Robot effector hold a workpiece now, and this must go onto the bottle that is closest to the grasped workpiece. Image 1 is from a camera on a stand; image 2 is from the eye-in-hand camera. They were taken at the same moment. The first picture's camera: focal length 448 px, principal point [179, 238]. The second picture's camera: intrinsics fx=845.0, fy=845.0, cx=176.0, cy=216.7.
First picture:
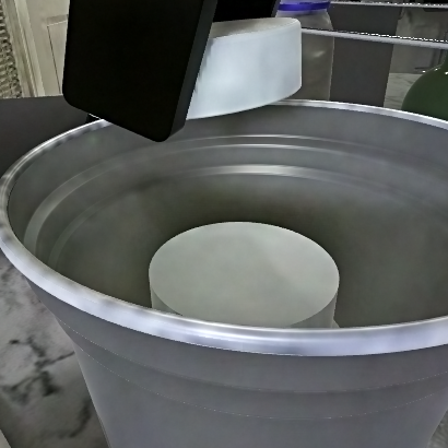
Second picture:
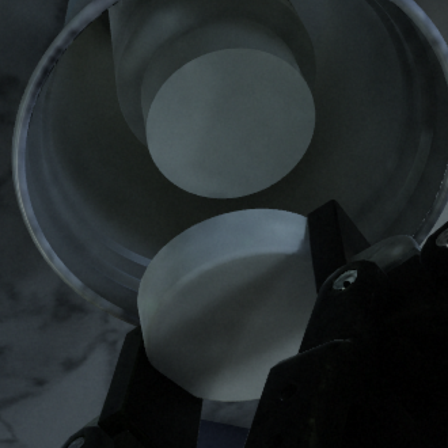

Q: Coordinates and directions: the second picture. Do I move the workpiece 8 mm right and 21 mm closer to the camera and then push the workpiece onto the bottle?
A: Not yet. Swing the workpiece's back end 4° closer to the camera, pivoting on its leading end. Then make that move, and slide it straight on.
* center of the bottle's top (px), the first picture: [241, 265]
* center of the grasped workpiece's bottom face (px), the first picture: [192, 95]
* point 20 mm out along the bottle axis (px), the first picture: [243, 180]
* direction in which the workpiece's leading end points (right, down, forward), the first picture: [0.12, 0.87, 0.47]
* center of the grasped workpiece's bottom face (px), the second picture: [242, 289]
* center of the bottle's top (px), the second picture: [231, 128]
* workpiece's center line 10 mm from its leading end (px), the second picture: [251, 322]
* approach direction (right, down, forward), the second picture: [-0.11, -0.59, 0.80]
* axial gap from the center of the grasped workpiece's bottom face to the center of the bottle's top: 32 mm
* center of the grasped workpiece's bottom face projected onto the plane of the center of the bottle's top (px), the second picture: [220, 206]
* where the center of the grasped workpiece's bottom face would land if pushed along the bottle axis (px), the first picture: [196, 222]
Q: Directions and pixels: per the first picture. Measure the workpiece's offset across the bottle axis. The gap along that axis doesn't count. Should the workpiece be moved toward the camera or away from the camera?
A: toward the camera
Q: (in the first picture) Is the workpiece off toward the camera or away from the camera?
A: away from the camera
